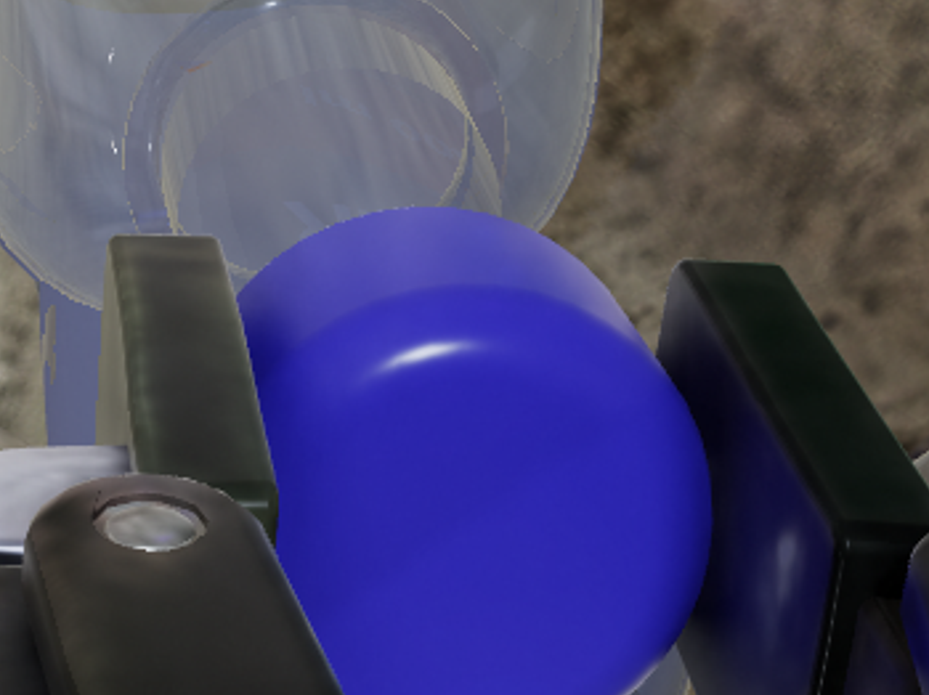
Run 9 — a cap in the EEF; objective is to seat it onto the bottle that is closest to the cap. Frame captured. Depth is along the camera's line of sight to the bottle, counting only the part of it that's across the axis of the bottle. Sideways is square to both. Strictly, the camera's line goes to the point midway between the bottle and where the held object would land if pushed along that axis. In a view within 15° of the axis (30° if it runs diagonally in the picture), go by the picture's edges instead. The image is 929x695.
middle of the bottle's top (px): (337, 222)
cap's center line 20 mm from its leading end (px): (471, 553)
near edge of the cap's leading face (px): (343, 218)
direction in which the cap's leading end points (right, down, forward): [-0.01, -0.25, 0.97]
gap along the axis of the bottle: 31.0 mm
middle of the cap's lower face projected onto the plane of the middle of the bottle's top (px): (351, 241)
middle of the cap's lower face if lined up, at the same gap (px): (400, 406)
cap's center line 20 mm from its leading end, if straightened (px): (471, 584)
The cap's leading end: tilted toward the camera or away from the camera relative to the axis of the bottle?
away
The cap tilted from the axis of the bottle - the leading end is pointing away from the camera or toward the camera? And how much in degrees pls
away, 6°
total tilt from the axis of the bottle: 6°
